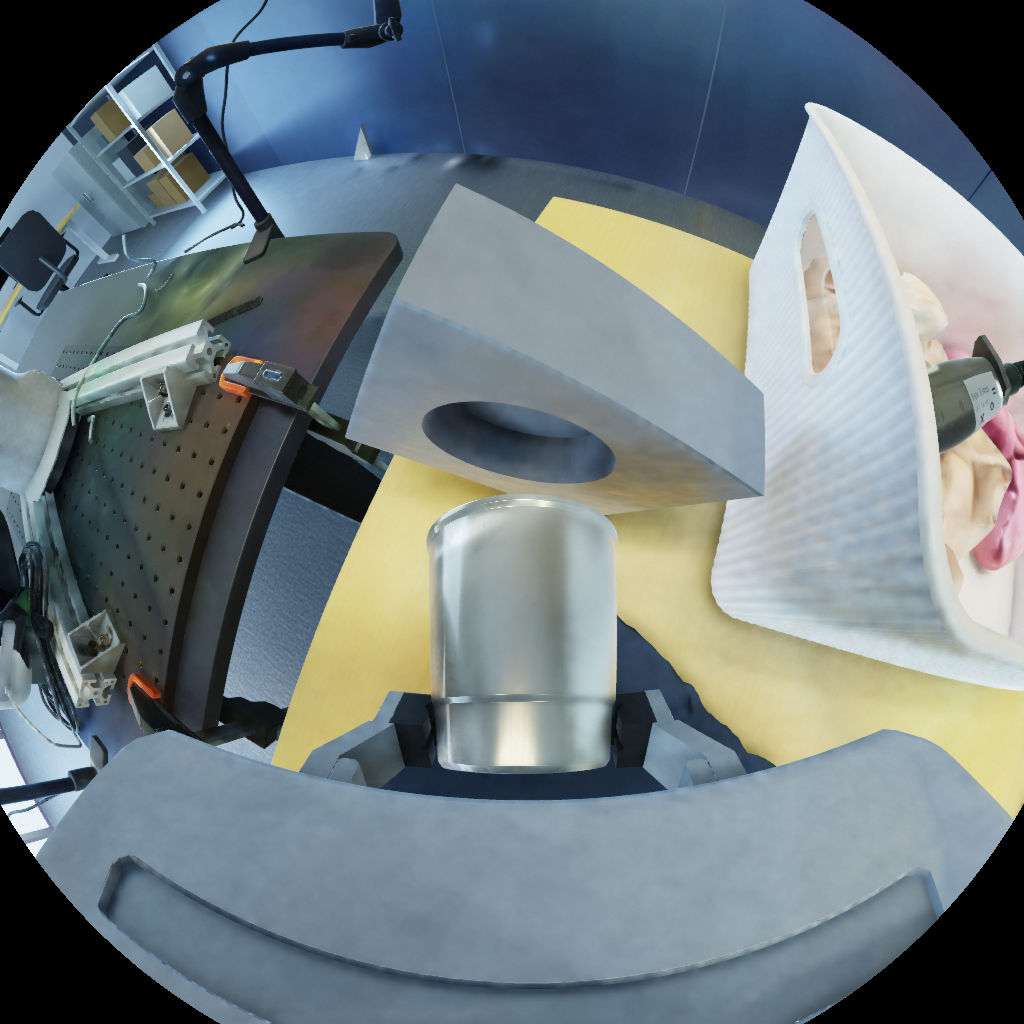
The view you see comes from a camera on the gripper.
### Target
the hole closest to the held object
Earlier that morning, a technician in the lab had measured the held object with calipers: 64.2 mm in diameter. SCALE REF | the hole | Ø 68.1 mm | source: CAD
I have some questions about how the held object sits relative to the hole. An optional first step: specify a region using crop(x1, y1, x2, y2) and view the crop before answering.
crop(290, 260, 880, 850)
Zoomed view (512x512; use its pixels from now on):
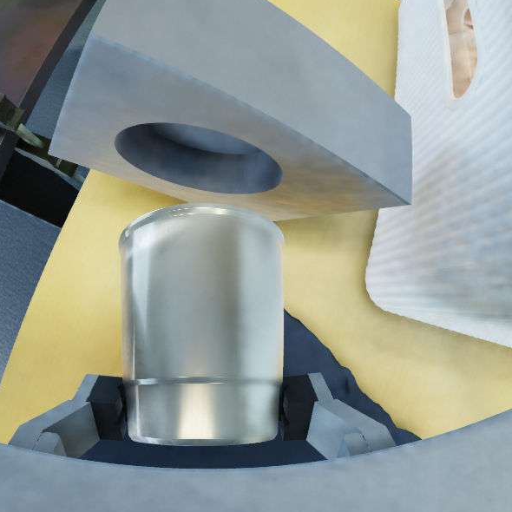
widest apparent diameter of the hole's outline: 172 px
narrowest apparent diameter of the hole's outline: 61 px
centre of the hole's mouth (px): [197, 164]
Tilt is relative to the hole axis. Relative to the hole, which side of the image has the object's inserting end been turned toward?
Left
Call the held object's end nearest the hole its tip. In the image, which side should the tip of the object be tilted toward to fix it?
Right
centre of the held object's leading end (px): [201, 249]
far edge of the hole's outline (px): [194, 188]
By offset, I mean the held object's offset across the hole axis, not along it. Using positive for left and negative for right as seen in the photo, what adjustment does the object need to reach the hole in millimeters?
+8.8 mm
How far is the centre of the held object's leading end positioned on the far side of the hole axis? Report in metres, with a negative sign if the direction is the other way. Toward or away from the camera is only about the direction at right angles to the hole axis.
0.0044
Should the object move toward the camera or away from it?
toward
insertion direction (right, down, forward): [0.21, -0.96, 0.20]
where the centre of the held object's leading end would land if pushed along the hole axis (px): [217, 173]
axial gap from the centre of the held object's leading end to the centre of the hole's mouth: 0.0321 m
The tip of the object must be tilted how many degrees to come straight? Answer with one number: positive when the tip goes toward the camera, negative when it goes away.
+22°
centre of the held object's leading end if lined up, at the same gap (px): [179, 243]
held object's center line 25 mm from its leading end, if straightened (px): [187, 312]
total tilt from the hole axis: 25 deg
